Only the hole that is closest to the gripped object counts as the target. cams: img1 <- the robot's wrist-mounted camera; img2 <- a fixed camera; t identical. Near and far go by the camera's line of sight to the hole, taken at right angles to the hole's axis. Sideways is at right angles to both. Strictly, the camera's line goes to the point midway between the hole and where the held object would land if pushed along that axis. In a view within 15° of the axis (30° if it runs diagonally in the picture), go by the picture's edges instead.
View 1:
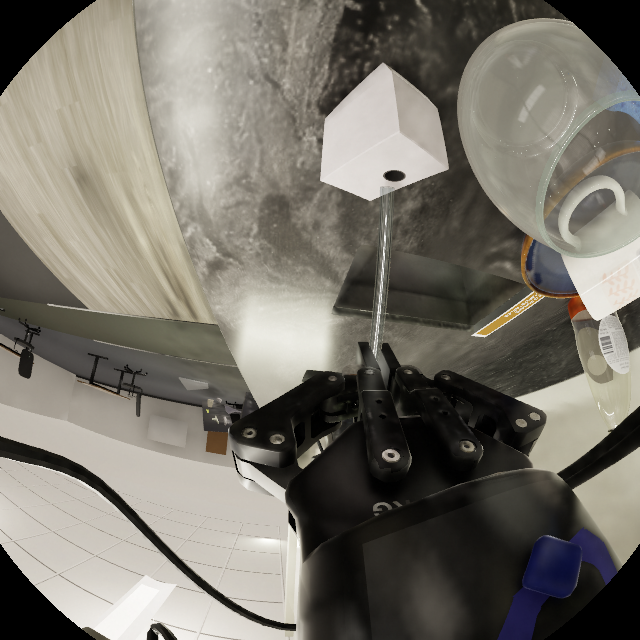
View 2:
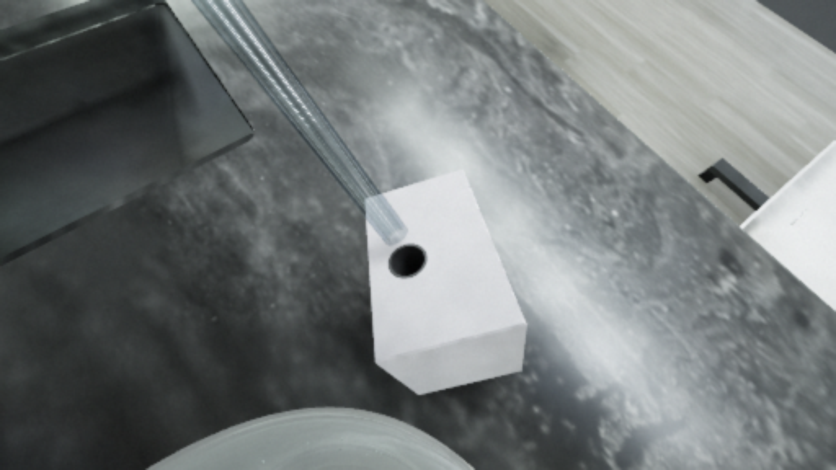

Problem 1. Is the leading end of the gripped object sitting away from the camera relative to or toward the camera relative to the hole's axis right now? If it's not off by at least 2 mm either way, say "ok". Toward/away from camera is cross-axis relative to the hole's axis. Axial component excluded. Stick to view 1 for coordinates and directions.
Away
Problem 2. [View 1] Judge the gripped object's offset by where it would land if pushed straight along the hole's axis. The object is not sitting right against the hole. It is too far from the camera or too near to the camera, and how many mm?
Too far from the camera, by 5 mm.
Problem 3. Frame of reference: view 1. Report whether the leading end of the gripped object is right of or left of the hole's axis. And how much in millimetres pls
4 mm left
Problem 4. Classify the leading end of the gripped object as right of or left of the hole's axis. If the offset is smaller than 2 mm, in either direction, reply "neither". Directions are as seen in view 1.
Left
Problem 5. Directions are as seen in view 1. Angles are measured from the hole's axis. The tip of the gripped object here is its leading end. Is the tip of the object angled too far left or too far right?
Too far right
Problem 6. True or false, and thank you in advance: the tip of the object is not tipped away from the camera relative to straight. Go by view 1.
True
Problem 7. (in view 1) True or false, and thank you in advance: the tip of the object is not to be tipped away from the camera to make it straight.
False
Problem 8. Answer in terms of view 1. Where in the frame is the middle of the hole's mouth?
(394, 176)
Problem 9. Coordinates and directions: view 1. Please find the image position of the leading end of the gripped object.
(387, 187)
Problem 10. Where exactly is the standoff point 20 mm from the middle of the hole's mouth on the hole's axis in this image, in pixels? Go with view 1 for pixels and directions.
(395, 210)
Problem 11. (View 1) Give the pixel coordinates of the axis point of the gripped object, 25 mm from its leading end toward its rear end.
(385, 234)
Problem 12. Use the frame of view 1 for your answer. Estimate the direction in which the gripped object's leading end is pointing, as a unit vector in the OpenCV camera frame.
[0.02, -0.93, -0.37]
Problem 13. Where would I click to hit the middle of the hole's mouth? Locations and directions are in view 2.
(407, 260)
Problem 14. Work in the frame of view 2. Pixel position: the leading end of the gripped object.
(397, 236)
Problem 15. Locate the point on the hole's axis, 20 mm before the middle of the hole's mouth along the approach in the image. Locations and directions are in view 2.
(384, 214)
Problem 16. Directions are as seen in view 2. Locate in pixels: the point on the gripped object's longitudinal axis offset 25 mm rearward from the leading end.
(342, 164)
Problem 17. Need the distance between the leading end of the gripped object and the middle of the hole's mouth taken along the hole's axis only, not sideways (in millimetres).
4
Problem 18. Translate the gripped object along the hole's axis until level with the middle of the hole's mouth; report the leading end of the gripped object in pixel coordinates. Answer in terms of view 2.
(401, 244)
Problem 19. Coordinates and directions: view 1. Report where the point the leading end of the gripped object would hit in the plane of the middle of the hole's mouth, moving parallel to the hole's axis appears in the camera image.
(387, 180)
